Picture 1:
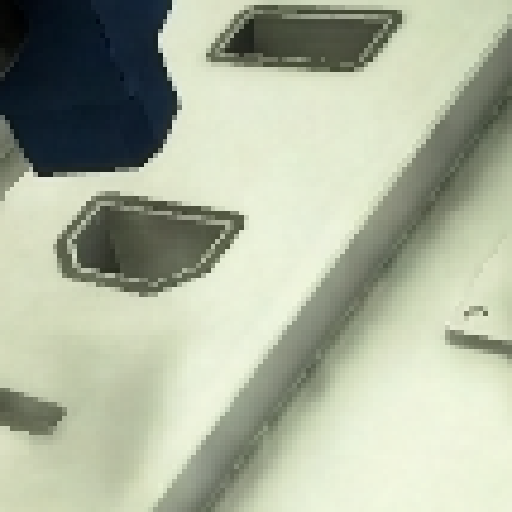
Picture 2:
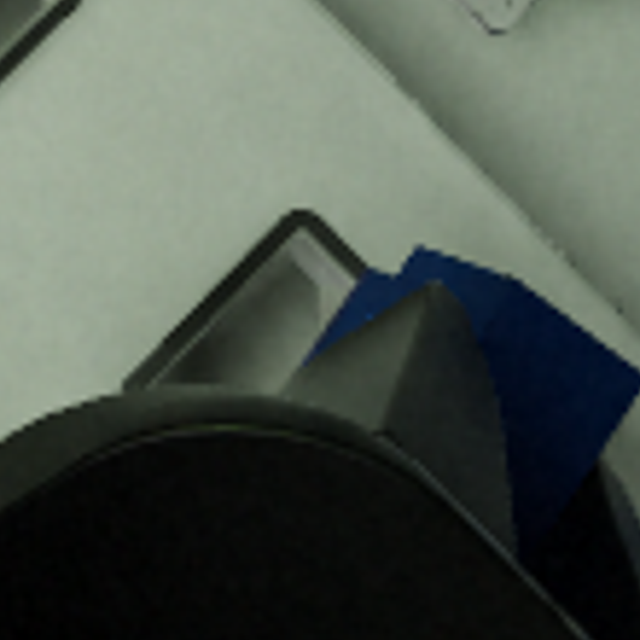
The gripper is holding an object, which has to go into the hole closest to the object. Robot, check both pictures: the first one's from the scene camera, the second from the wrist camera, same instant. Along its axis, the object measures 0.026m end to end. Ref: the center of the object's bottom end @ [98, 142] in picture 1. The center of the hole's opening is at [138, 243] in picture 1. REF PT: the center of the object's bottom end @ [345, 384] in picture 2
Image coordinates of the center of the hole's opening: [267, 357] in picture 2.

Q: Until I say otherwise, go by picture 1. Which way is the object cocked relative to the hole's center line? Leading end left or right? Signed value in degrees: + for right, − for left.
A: +8.0

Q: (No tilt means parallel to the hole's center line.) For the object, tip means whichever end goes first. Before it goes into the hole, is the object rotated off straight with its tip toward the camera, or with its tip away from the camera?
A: It's rotated with its tip away from the camera.

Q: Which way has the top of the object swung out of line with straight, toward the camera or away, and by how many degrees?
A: Toward the camera, 5.7°

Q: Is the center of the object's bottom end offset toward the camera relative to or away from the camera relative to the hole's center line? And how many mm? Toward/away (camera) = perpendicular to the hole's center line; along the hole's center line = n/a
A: toward, 2.5 mm
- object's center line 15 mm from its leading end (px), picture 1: [40, 18]
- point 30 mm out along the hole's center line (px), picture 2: [368, 380]
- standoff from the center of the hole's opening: 15.3 mm
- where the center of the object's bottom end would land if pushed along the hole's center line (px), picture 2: [296, 372]
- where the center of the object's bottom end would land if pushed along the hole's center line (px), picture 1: [131, 260]
